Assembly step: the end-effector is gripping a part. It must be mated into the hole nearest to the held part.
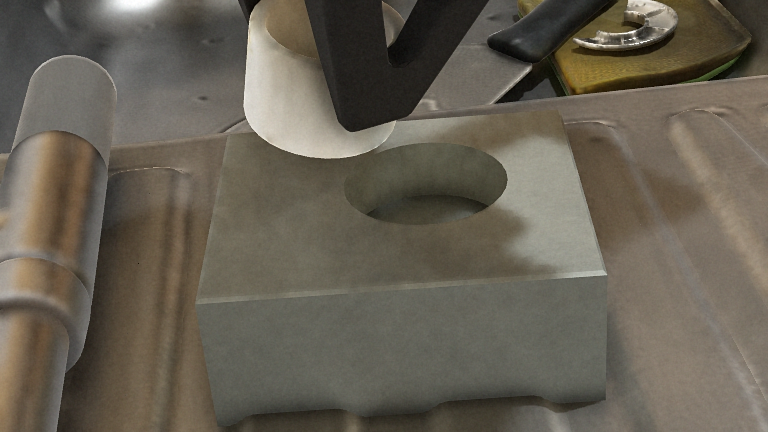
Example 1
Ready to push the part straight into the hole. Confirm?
Not yet. Tilt the part's tail end 11 degrees left and 9 degrees away from the camera, pivoting on its bottom. Shift the part 19.0 mm right and 9.8 mm toward the camera. Then slide it straight in.

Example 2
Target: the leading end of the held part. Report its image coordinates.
[319, 114]

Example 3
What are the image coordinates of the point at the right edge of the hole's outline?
[507, 173]

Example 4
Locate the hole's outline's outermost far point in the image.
[419, 143]

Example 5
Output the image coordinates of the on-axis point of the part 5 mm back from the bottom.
[322, 92]

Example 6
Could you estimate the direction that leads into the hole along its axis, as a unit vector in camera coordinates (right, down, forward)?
[0.08, 0.85, 0.52]

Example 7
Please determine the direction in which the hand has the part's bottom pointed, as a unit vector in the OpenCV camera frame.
[-0.12, 0.77, 0.63]

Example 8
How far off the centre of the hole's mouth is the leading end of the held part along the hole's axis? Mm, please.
11.4 mm

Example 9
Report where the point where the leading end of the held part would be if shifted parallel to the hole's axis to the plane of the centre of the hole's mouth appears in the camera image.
[325, 166]

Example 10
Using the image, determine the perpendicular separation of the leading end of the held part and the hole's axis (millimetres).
21.3 mm
